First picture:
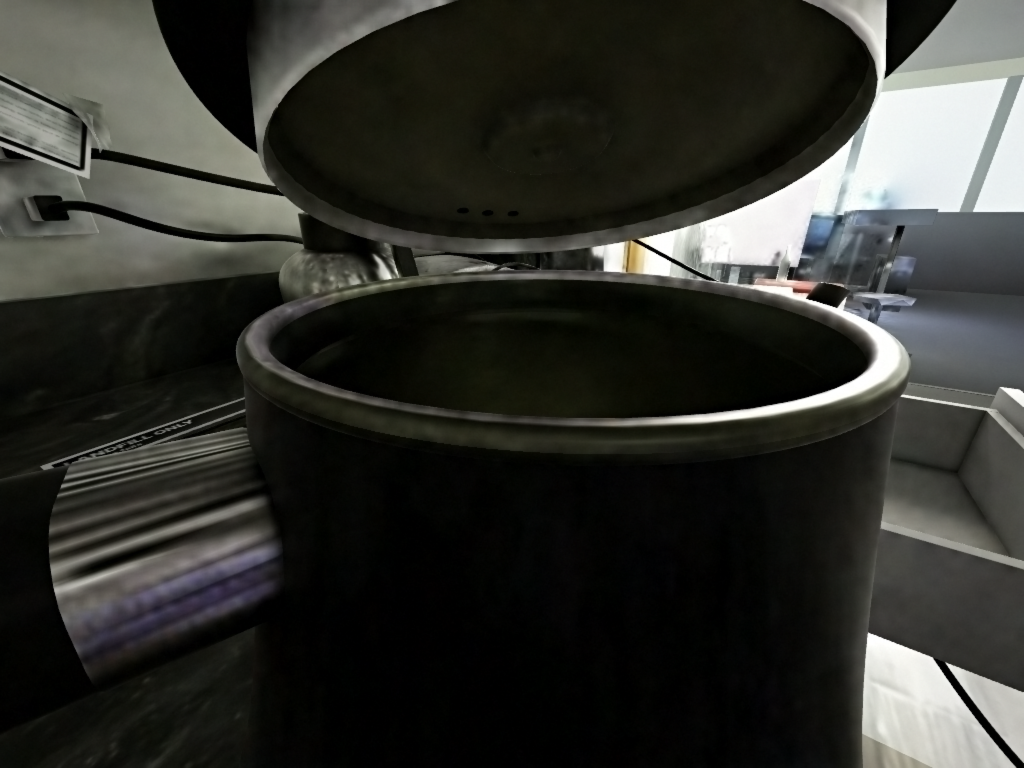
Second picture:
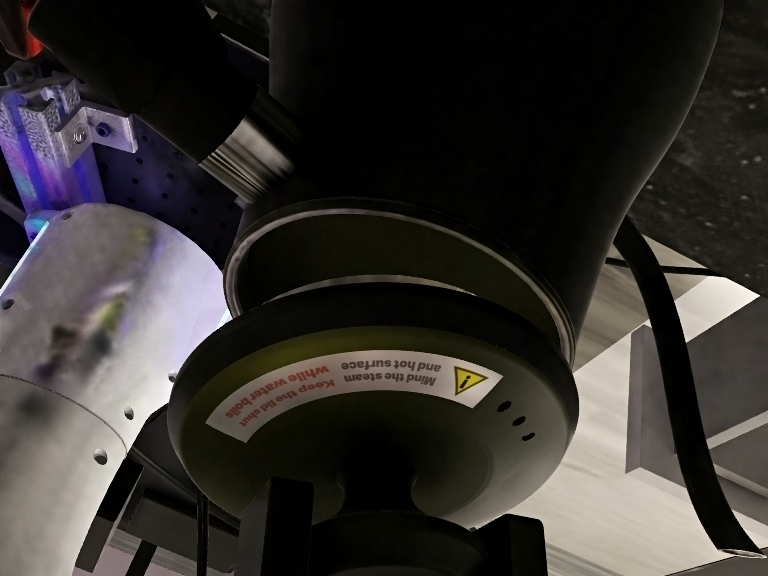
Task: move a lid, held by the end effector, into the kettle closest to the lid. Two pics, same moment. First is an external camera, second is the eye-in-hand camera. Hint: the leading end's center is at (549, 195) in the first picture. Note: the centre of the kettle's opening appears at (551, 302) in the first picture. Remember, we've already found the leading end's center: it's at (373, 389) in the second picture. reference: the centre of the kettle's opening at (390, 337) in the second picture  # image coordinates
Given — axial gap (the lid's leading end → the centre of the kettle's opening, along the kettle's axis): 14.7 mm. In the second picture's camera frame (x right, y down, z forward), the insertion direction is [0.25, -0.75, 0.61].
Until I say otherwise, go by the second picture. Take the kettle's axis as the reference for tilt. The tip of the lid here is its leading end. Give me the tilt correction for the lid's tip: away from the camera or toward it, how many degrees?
Toward the camera, 9°

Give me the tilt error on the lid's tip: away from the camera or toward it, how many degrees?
Away from the camera, 9°

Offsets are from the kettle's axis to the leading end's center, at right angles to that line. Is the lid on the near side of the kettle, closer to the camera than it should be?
Yes

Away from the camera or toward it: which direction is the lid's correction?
Away from the camera.

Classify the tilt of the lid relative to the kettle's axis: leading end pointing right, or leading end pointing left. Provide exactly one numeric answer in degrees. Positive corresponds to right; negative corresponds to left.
-15
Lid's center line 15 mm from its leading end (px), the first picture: (543, 80)
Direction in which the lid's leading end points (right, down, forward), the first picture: [0.06, 1.00, 0.08]
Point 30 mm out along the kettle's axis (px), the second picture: (354, 454)
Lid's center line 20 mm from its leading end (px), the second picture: (376, 471)
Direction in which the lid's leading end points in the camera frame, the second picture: [-0.04, -0.70, 0.71]
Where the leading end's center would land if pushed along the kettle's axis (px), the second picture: (390, 335)
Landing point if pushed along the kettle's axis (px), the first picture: (546, 302)

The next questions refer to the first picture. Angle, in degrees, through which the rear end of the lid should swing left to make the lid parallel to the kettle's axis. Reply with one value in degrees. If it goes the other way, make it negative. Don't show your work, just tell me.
-5

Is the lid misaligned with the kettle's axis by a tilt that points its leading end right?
Yes
